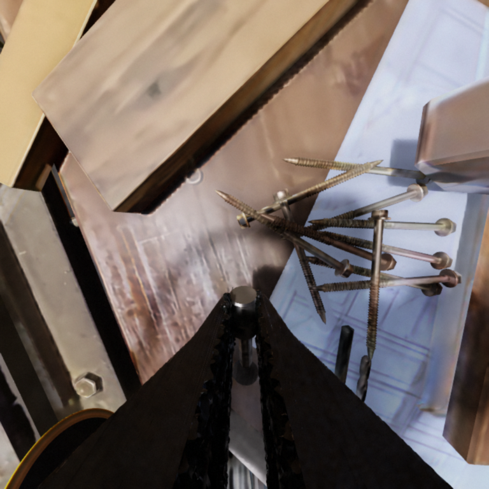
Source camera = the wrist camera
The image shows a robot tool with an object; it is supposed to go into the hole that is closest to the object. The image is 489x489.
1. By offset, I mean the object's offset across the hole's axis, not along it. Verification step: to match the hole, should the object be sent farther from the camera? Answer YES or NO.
NO

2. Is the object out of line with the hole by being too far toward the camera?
No

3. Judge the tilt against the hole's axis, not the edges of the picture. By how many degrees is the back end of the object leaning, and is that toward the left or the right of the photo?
7°, toward the left.

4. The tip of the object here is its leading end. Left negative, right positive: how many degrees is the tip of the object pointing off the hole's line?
7°
